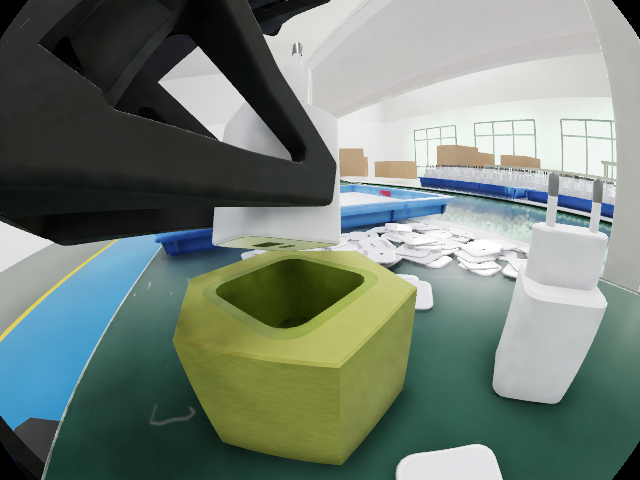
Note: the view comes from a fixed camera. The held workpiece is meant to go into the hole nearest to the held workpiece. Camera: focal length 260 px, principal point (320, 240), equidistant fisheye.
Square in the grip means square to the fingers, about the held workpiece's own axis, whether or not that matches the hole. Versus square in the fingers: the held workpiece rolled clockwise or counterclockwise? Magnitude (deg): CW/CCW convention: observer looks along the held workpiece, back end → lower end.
clockwise, 6°
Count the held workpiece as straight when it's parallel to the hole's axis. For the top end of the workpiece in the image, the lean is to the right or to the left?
right
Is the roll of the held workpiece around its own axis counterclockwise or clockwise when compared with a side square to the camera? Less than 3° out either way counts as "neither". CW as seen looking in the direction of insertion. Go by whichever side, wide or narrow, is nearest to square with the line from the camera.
counterclockwise
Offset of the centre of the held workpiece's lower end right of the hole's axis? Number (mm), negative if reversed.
-3.4
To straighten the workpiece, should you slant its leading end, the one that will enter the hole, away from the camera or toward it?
away
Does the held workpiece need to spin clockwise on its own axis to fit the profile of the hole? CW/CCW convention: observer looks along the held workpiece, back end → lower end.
no
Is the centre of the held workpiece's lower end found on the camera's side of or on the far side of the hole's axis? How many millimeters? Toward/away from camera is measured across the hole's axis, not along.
far side, 3.9 mm
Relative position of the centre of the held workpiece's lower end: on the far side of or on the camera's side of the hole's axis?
far side
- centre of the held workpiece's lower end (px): (273, 245)
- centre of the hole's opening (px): (288, 284)
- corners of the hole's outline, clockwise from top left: (207, 289), (290, 256), (372, 276), (285, 335)
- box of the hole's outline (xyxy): [207, 256, 372, 335]
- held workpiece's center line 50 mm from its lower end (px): (280, 109)
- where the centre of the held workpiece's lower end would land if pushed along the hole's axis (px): (277, 280)
